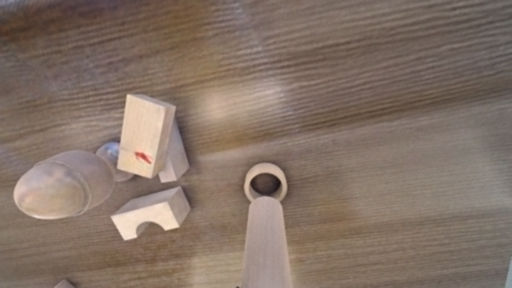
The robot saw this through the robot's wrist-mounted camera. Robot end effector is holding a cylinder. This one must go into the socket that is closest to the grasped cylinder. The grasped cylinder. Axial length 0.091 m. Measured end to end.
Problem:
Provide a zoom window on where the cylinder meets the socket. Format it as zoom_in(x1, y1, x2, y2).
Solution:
zoom_in(200, 120, 360, 280)
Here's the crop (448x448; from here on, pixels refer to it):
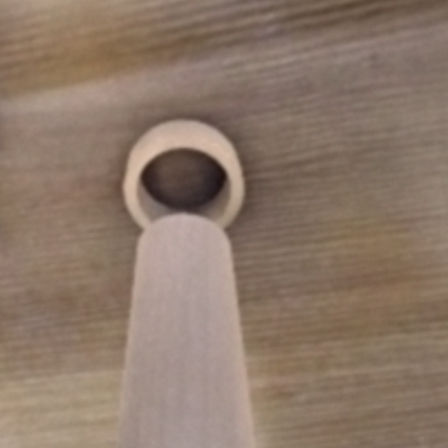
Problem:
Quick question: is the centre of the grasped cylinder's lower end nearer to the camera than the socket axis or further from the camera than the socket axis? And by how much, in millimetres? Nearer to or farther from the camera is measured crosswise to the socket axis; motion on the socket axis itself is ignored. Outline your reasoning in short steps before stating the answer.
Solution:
Leading end at (183, 250), socket at (183, 191)
Gap along the axis ≈ 14.7 mm
Pushed straight in, it lands at (183, 225)
Its miss has a component of 34.1 px further from the camera
Scale that way ≈ 2.53 px/mm
Offset = 34.1 / 2.53 = 13.5 mm
Answer: 13.5 mm further
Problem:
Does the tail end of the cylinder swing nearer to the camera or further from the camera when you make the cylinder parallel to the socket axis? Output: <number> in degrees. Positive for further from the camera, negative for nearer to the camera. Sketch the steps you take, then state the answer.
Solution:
If it were straight, the cylinder would be seen about 36° from end-on
It's seen about 43° from end-on
Its tail end leans 43 - 36 = 7° further from the camera, so its leading end points nearer to the camera
Answer: -7
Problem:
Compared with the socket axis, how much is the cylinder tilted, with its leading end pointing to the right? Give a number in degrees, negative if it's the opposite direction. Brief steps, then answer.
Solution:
Leading end at (183, 250)
50 mm back along its center line: (184, 404)
If it were straight, that would be at (186, 383)
The difference has a component of 2.1 px to the left
At about 4.26 px/mm, that's 2.1 / 4.26 = 0.5 mm
Its tail end leans asin(0.5 / 50) = 1° that way, so its leading end points to the right
Answer: 1
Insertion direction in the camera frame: [0.04, -0.27, 0.96]
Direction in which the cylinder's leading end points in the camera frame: [0.05, -0.40, 0.92]
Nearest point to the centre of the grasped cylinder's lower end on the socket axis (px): (184, 214)
